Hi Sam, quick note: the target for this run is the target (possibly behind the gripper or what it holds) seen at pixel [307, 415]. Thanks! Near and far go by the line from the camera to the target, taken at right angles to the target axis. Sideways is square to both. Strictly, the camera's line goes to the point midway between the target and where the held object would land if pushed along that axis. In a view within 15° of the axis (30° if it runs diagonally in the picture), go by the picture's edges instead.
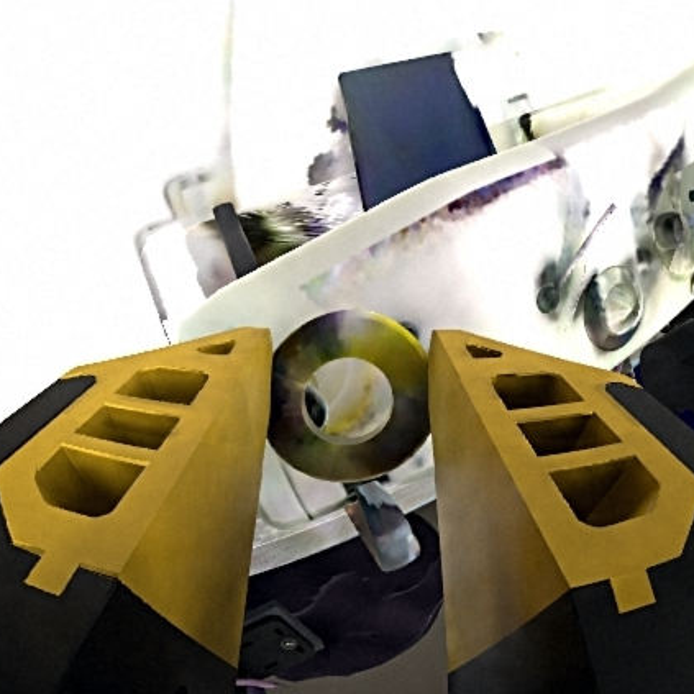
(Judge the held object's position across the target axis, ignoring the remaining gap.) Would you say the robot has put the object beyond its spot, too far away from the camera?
No

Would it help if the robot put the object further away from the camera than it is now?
Yes

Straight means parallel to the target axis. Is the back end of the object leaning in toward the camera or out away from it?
toward

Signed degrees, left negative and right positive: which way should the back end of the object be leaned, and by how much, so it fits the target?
+11°

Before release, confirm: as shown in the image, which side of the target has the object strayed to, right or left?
Right

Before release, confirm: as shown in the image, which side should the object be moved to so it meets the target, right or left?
Left

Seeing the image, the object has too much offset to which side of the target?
The right
